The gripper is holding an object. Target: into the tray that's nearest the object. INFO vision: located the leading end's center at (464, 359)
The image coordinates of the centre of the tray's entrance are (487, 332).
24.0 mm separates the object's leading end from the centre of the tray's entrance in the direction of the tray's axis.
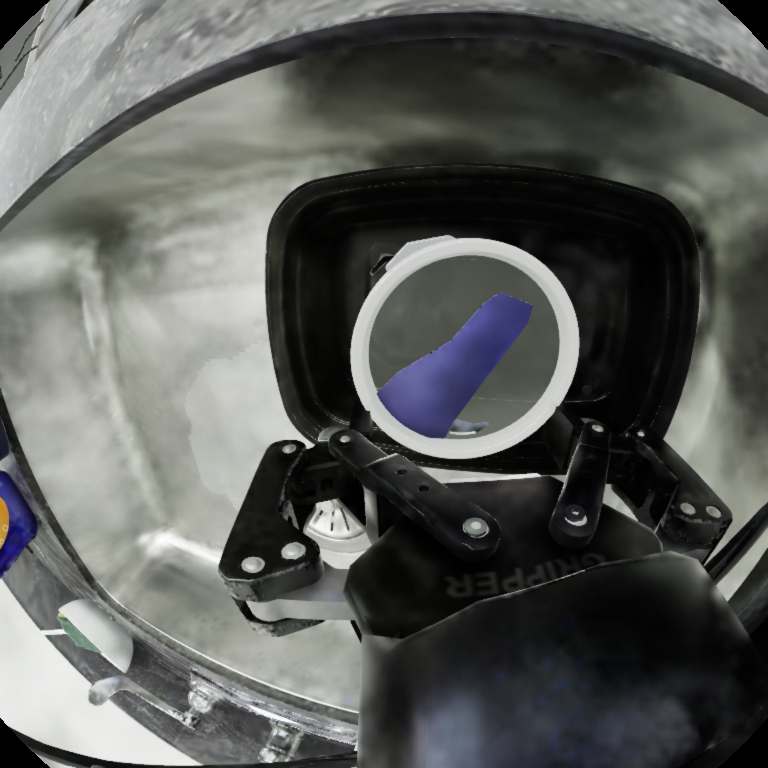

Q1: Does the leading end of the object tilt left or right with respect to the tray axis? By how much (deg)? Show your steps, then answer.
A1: Leading end at (464, 359)
10 mm back along its center line: (469, 369)
If it were straight, that would be at (463, 367)
The difference has a component of 5.6 px right
At about 2.65 px/mm, that's 5.6 / 2.65 = 2.1 mm
Its tail end leans asin(2.1 / 10) = 12° that way, so its leading end points left
Final answer: Left, 12°
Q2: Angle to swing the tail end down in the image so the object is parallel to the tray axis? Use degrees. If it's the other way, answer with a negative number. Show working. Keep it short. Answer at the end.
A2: Leading end at (464, 359)
10 mm back along its center line: (469, 369)
If it were straight, that would be at (463, 367)
The difference has a component of 1.8 px down in the image
At about 2.53 px/mm, that's 1.8 / 2.53 = 0.7 mm
Its tail end leans asin(0.7 / 10) = 4° that way, so its leading end points up in the image
Final answer: -4
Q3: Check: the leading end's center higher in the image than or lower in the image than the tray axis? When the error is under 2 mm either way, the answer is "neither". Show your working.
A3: Leading end at (464, 359), tray at (487, 332)
Gap along the axis ≈ 24.0 mm
Pushed straight in, it lands at (464, 344)
Its miss has a component of 13.9 px down in the image
Scale that way ≈ 2.1 px/mm
Offset = 13.9 / 2.1 = 6.6 mm
Final answer: Lower
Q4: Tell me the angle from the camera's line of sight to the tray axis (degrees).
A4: 13°
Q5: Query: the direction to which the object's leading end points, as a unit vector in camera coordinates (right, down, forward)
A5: [0.02, -0.43, 0.90]
